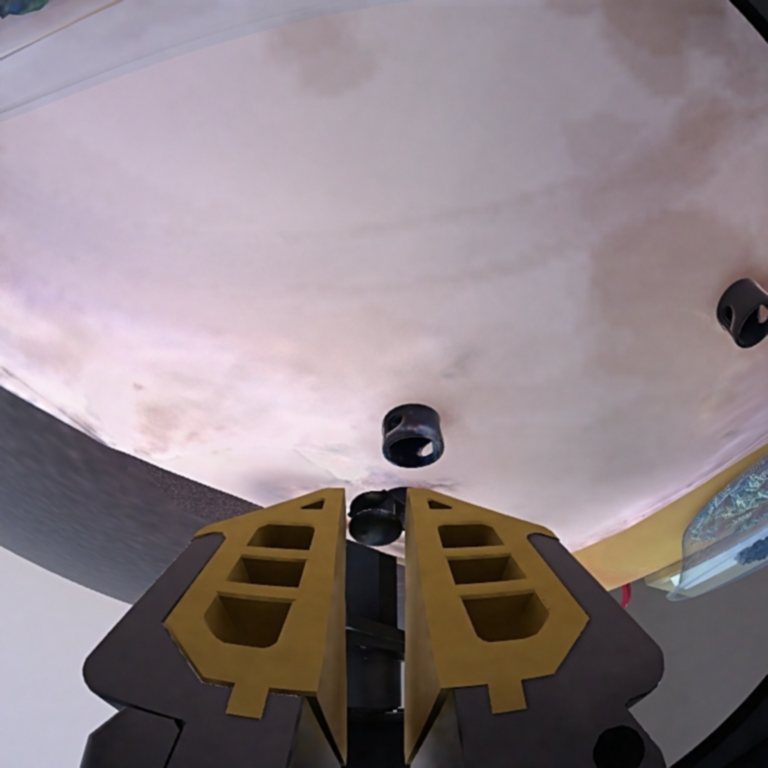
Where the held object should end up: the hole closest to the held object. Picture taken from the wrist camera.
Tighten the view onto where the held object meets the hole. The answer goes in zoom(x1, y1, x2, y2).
zoom(310, 370, 500, 560)
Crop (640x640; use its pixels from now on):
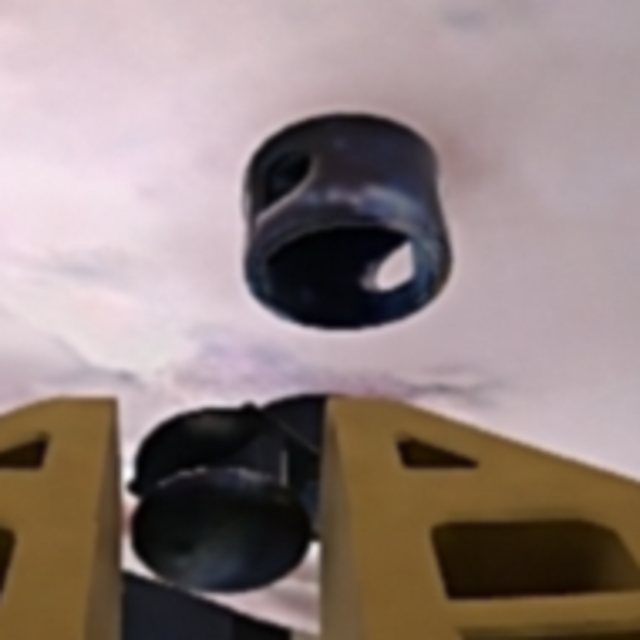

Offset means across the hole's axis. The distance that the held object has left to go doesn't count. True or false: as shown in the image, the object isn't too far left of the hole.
False

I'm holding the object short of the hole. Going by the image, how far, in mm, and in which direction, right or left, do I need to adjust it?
10 mm, right

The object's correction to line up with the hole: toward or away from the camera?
Toward

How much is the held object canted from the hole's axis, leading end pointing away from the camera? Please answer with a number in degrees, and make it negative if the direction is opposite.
+16

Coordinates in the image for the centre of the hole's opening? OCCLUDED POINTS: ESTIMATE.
(348, 277)

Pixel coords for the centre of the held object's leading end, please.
(221, 465)

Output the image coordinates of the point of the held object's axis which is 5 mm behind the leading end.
(221, 515)

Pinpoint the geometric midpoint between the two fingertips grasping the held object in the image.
(221, 438)

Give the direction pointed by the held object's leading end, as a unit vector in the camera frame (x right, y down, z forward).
[-0.01, -0.49, 0.87]

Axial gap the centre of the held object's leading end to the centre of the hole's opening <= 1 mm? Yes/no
No

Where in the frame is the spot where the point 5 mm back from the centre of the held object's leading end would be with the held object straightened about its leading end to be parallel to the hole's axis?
(220, 525)

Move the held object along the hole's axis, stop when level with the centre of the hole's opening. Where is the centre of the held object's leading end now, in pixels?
(223, 323)
